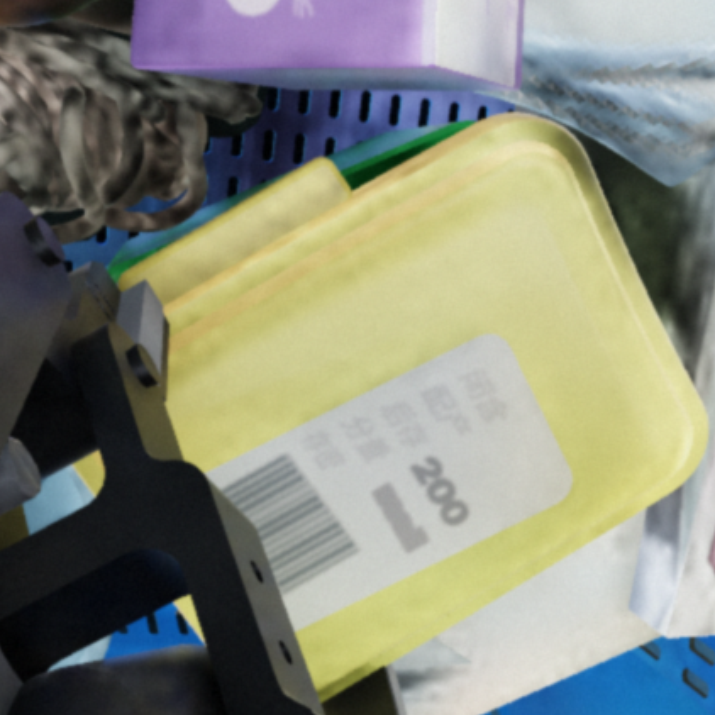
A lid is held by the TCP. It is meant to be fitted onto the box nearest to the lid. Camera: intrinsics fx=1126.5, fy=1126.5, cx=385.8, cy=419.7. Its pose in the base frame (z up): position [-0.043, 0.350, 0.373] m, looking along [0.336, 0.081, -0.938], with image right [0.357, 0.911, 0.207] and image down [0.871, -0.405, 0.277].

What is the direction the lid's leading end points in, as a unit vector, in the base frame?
[-0.08, -0.02, -1.00]
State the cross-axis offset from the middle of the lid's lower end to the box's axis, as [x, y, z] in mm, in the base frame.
[1.1, 0.6, 0.0]
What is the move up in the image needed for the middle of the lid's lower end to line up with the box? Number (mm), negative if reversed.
-1
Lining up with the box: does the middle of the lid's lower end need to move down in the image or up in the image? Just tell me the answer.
Down
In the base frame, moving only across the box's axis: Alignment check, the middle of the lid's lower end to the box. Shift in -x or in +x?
+x
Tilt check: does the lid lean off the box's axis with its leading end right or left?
Left
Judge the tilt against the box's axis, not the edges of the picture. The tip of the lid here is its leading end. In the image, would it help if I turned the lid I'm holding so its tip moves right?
Yes
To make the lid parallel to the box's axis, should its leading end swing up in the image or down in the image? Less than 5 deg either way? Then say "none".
none
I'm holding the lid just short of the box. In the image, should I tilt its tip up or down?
Down
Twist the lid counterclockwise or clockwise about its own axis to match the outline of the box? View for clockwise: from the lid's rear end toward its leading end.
Clockwise
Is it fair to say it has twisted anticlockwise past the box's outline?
Yes
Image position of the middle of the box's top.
x=353, y=356
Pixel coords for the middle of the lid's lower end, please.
x=388, y=402
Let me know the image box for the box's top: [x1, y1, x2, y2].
[67, 102, 603, 593]
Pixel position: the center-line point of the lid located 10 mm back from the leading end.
x=405, y=424
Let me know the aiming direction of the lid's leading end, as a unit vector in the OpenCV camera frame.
[-0.25, -0.34, 0.91]
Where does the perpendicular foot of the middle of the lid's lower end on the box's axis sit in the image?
x=394, y=407
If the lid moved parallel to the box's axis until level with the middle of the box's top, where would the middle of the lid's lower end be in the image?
x=349, y=352
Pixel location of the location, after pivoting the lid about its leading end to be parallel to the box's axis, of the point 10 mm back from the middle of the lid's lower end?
x=402, y=420
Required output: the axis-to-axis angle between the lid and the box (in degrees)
5 deg
